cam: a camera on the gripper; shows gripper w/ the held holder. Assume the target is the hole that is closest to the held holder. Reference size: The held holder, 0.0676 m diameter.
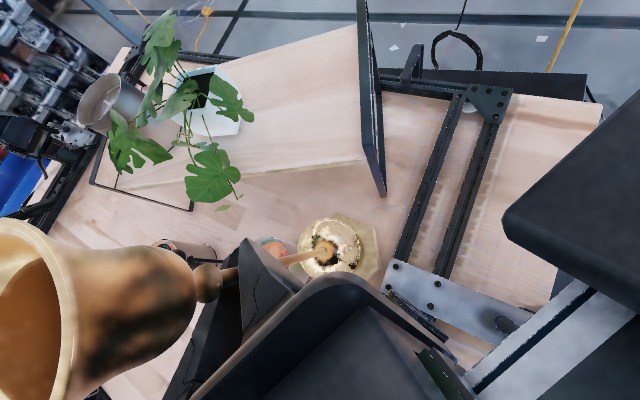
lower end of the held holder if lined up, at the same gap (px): (320, 244)
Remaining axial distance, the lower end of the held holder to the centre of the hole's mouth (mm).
Hard to tell from nearly end-on: probably 60 to 97 mm. A side view would settle it.
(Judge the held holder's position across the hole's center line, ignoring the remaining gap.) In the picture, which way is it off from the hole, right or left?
right
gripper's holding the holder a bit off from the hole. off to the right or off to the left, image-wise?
to the right
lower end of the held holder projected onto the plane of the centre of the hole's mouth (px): (346, 255)
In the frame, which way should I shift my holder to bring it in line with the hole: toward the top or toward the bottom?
top
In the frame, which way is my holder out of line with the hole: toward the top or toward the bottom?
bottom
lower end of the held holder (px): (328, 249)
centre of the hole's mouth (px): (339, 251)
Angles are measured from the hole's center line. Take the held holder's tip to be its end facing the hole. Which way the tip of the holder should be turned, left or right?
It should be turned to the right.
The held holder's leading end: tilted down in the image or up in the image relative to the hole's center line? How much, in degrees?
up, 8°
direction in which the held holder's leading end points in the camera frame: [0.22, 0.15, 0.96]
